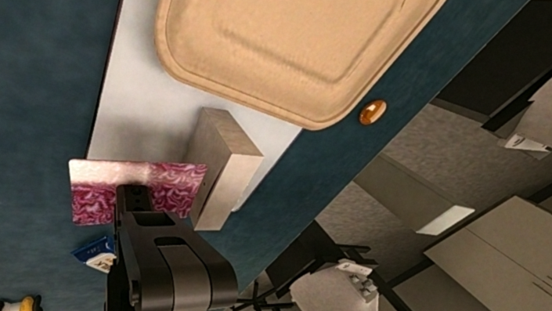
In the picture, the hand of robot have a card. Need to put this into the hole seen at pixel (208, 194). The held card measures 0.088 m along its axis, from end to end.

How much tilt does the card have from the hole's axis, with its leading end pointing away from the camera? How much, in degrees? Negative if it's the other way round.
0

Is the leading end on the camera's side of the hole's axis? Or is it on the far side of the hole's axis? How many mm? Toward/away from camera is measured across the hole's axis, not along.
19.5 mm to the camera's side

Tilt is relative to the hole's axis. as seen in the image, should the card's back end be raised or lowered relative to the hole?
it should be raised.

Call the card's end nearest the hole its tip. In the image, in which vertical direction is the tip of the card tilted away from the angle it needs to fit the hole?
Up

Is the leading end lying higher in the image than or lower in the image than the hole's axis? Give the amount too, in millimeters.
0.6 mm higher

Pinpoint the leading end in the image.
[196, 193]

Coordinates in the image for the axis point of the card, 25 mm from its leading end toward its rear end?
[164, 193]

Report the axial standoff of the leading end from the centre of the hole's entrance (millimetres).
19.8

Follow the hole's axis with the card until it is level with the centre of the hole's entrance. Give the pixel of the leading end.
[220, 194]

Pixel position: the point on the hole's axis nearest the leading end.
[187, 193]

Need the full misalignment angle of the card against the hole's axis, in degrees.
2
